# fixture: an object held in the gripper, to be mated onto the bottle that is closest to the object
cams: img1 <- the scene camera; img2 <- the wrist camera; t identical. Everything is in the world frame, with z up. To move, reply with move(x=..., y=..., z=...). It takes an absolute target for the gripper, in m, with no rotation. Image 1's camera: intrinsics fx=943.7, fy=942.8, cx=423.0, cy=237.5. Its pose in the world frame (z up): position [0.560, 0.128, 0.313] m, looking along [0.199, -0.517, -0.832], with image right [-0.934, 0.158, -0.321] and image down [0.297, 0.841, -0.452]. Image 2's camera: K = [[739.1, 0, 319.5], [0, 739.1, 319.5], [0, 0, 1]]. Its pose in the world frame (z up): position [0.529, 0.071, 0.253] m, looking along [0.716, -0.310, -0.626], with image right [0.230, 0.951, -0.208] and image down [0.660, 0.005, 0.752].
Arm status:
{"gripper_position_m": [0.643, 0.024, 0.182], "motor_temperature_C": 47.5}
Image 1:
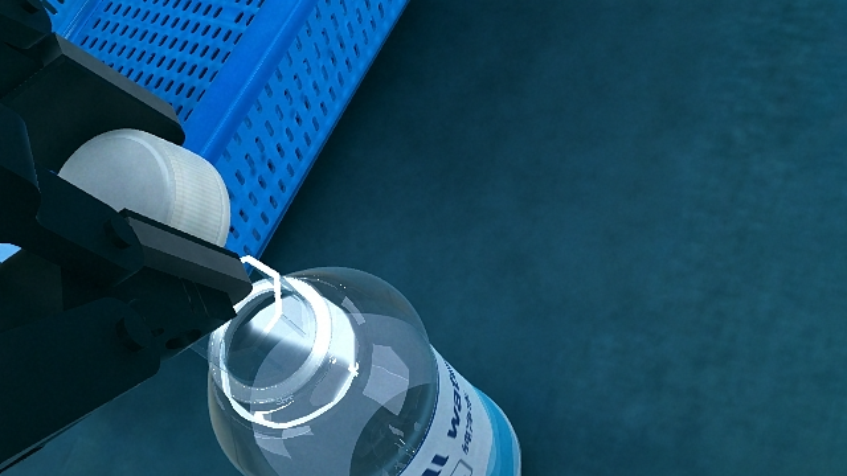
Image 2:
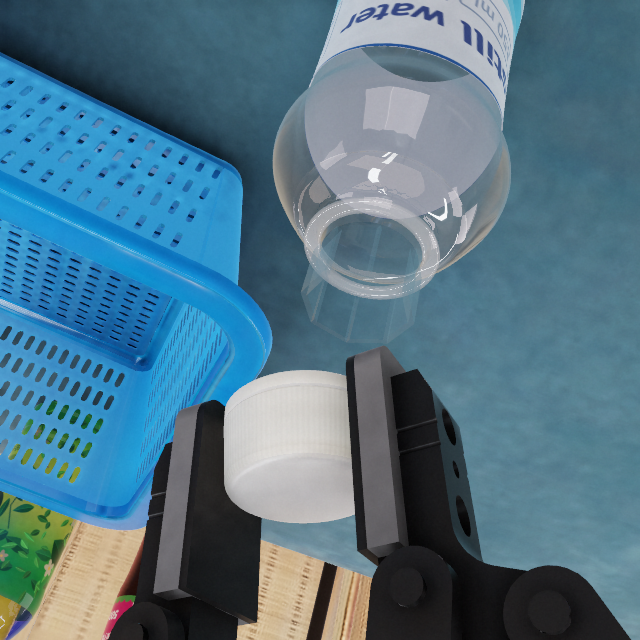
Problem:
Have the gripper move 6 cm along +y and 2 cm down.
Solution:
move(x=0.643, y=0.084, z=0.162)
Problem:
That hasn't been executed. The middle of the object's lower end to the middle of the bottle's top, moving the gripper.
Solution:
move(x=0.644, y=0.029, z=0.154)
